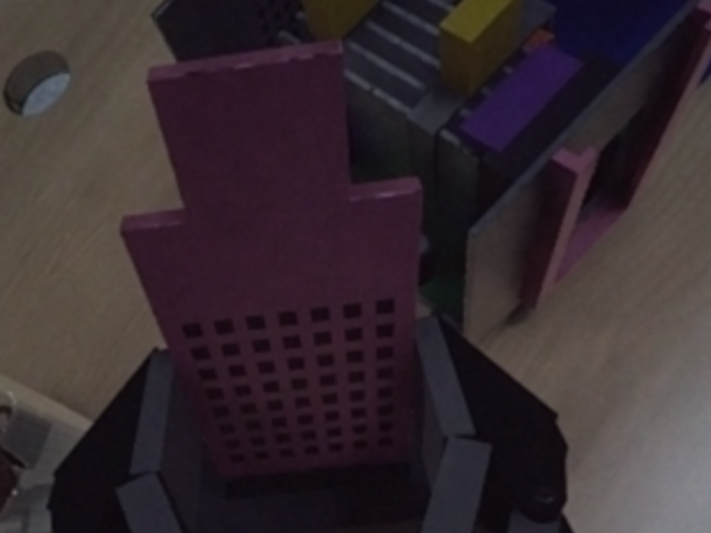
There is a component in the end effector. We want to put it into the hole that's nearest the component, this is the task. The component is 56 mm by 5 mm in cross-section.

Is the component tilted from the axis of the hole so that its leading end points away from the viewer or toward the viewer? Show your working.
Leading end at [314, 464]
50 mm back along its center line: [293, 344]
If it were straight, that would be at [291, 333]
The difference has a component of 10.3 px toward the viewer
At about 2.67 px/mm, that's 10.3 / 2.67 = 3.9 mm
Its back end leans asin(3.9 / 50) = 4° that way, so its leading end points away from the viewer
Final answer: away
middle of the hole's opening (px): [317, 480]
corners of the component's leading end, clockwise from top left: [224, 469], [404, 448], [406, 460], [224, 480]
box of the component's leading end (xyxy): [224, 448, 406, 480]
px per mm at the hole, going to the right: 3.2
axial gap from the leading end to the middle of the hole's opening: 8.4 mm
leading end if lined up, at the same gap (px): [314, 463]
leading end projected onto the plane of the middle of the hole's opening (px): [317, 481]
